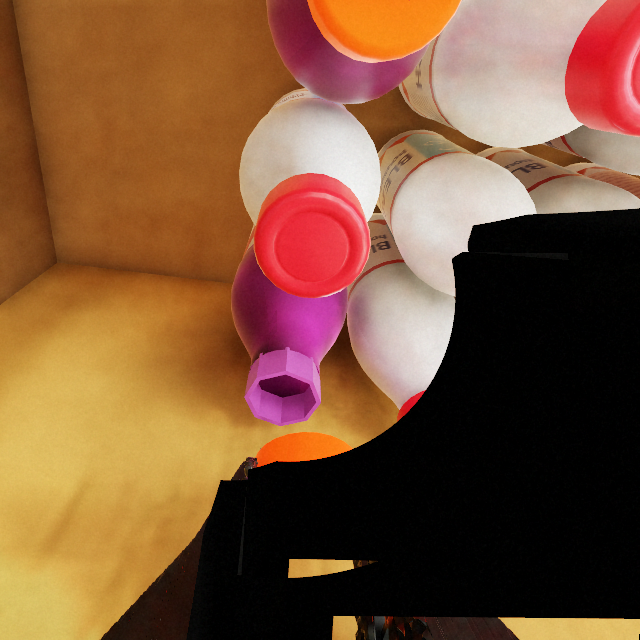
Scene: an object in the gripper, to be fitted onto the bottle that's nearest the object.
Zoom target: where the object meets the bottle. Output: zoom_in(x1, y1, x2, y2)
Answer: zoom_in(200, 300, 430, 530)
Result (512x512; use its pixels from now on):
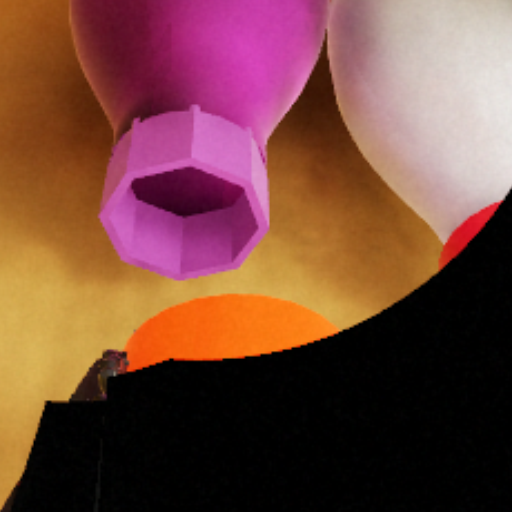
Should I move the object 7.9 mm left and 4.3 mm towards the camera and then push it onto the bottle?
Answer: Yes. It's already straight, so go ahead.
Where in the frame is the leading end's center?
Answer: (237, 372)
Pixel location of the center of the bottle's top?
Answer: (184, 222)
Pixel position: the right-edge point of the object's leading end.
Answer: (354, 374)
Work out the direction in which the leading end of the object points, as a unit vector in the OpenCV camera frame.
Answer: [-0.02, -0.56, 0.83]
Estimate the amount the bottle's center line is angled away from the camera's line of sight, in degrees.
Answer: 45°
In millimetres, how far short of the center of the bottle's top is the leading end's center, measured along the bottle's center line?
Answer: 22.2 mm
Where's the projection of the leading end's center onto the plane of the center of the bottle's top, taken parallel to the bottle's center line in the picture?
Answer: (237, 244)
